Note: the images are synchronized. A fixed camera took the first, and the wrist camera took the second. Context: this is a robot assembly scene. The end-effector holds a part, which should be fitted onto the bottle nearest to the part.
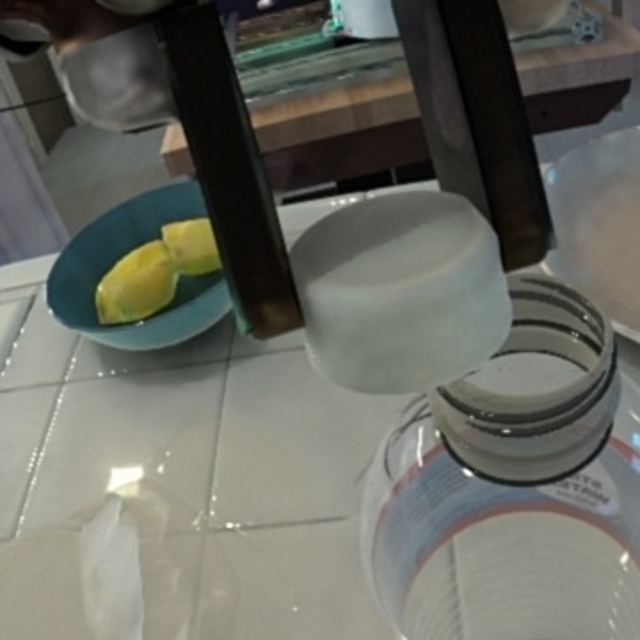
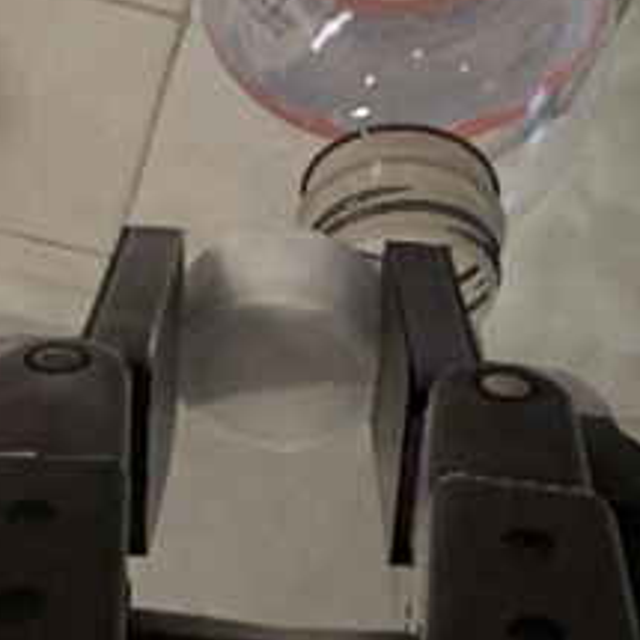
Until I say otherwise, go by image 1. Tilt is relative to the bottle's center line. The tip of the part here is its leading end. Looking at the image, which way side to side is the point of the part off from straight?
Right
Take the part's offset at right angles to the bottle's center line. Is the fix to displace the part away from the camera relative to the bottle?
Yes
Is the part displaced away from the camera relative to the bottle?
No
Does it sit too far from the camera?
No.
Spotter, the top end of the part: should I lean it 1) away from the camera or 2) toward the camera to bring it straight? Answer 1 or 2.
2
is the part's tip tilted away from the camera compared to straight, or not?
no
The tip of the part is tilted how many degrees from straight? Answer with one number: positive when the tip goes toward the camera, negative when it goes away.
+7.5°
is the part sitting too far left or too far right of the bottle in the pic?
too far left
